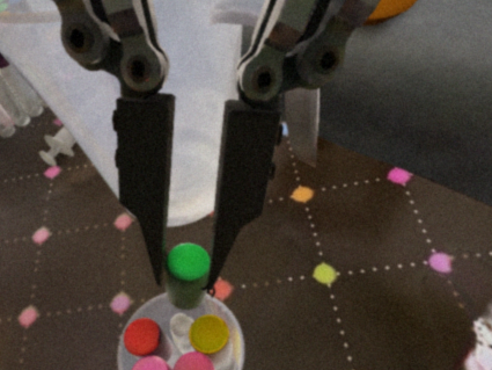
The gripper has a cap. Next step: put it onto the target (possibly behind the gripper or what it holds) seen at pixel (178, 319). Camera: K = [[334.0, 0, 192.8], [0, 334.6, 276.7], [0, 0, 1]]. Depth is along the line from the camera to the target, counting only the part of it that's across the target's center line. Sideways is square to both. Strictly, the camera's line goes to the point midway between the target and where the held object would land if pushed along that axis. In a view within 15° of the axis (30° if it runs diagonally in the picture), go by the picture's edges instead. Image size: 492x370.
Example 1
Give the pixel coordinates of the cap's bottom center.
(186, 291)

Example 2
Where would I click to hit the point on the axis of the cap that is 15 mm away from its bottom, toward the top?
(187, 273)

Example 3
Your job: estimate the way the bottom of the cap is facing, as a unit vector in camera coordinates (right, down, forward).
[-0.05, 0.47, 0.88]

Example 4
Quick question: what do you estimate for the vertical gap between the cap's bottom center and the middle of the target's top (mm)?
15.2

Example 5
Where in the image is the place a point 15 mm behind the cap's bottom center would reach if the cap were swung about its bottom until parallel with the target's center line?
(178, 274)

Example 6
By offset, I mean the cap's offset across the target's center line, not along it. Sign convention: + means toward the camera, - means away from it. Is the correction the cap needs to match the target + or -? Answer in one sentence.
The correction is +.

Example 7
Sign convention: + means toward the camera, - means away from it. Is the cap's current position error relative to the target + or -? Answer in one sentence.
The error is -.
